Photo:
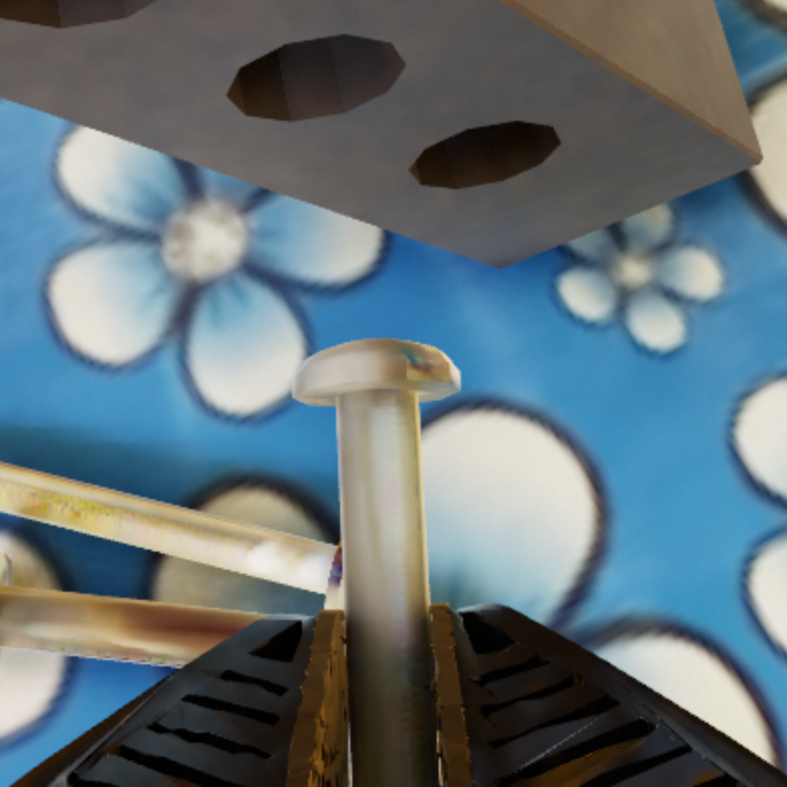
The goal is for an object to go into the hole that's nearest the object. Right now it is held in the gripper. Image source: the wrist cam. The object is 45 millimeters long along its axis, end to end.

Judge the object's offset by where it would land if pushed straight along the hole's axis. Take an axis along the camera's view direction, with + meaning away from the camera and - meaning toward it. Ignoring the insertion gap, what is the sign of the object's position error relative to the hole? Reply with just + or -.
+

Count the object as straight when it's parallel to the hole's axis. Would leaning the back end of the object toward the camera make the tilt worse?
No

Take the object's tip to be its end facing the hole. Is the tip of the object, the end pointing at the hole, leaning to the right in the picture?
Yes

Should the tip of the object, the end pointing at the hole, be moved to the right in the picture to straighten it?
No
